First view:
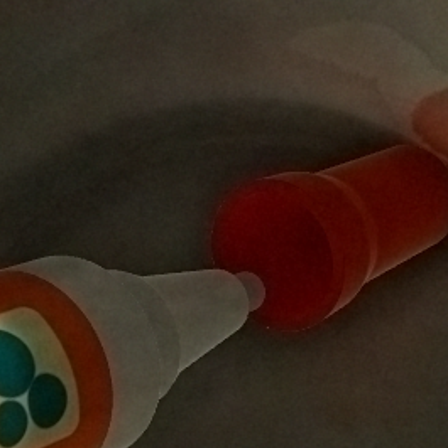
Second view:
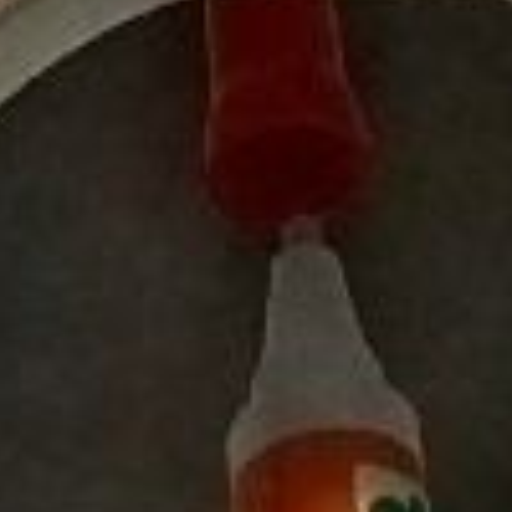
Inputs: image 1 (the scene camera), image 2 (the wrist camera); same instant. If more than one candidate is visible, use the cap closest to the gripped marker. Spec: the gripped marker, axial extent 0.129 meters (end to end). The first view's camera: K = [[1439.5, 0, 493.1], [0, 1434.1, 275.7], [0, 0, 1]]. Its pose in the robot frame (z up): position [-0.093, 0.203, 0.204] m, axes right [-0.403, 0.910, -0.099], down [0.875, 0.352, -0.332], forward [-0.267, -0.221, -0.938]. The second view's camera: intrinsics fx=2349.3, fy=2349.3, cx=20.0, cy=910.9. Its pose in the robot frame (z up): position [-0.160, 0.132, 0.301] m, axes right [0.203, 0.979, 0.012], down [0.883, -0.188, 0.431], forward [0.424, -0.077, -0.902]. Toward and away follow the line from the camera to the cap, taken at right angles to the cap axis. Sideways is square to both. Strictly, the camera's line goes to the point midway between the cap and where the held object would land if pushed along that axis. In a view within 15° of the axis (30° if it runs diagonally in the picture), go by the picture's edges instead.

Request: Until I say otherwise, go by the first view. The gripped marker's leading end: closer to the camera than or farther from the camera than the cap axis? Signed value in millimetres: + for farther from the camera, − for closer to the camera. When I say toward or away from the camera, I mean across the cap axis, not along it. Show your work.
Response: The first view: leading end at x=253, y=288, cap at x=276, y=256
The second view: leading end at x=300, y=224, cap at x=287, y=174
Let g be the gap along the axis, d the offset away from the first view's camera, and s the offset downward in the first view
s ≈ 1.9 mm
In the first view it looks 3.3 mm out along the axis: 0.61 g + 0.79 d - 0.01 s = 3.3
In the second view it looks 0.7 mm across the axis (right is positive): -0.74 d + 0.67 s = 0.7
Solving: g = 4.4 mm, d = 0.8 mm
Final answer: 0.8
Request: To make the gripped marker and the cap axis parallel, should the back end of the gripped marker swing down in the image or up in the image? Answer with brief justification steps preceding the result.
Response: Leading end at x=253, y=288
30 mm back along its center line: x=29, y=375
If it were straight, that would be at x=28, y=397
The difference has a component of 19.9 px up in the image
At about 13.13 px/mm, that's 19.9 / 13.13 = 1.5 mm
Its back end leans asin(1.5 / 30) = 3° that way, so its leading end points down in the image
Final answer: down
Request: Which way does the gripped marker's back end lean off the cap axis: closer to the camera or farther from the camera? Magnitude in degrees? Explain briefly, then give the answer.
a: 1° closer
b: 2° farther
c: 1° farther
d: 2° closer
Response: If it were straight, the gripped marker would be seen about 39° from end-on
It's seen about 37° from end-on
Its back end leans 39 - 37 = 2° closer to the camera, so its leading end points farther from the camera
Final answer: d
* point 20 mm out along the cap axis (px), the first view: x=144, y=317
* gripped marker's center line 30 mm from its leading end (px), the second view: x=327, y=485
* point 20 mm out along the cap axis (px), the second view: x=306, y=350
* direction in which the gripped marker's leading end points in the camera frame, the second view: [-0.02, -0.89, 0.46]
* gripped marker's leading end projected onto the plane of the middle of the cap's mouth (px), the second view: x=296, y=187
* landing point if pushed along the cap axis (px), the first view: x=279, y=276
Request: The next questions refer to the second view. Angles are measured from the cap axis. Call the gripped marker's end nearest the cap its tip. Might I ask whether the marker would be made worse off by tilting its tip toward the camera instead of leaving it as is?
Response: No
